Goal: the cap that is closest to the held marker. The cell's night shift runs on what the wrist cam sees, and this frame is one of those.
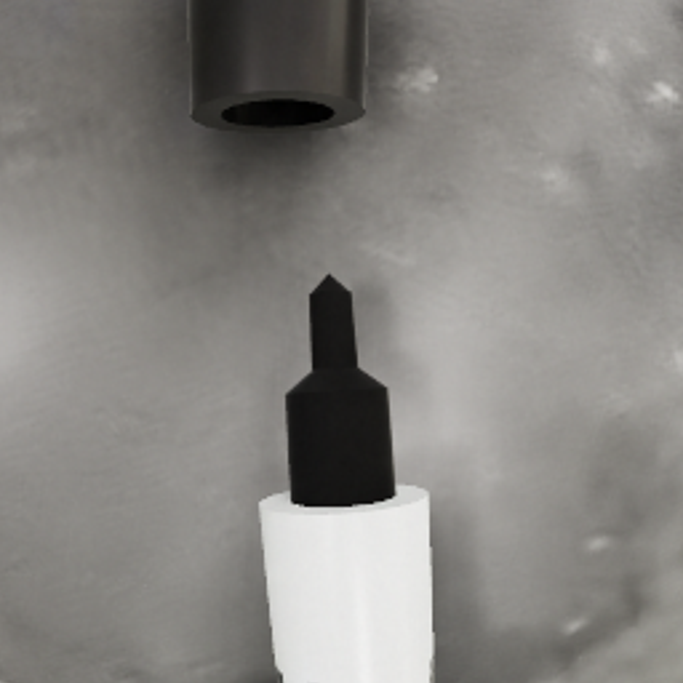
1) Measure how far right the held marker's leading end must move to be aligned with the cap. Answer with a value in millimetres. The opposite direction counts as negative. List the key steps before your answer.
Leading end at [329, 273], cap at [277, 114]
Gap along the axis ≈ 15.2 mm
Pushed straight in, it lands at [327, 114]
Its miss has a component of 49.3 px right
Scale that way ≈ 10.82 px/mm
Offset = 49.3 / 10.82 = 4.6 mm
Answer: -4.6
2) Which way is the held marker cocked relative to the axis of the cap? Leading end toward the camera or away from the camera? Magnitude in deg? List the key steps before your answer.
Leading end at [329, 273]
30 mm back along its center line: [349, 588]
If it were straight, that would be at [334, 568]
The difference has a component of 25.2 px toward the camera
At about 4.58 px/mm, that's 25.2 / 4.58 = 5.5 mm
Its rear end leans asin(5.5 / 30) = 11° that way, so its leading end points away from the camera
Answer: Away, 11°
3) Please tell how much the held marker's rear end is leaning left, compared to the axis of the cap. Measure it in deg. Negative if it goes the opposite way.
-2
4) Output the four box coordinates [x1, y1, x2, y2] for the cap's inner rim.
[220, 99, 334, 127]
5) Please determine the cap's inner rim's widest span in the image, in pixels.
114 px
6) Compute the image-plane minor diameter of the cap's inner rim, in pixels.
28 px
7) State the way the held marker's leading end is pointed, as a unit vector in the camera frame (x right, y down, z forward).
[-0.06, -0.99, -0.08]
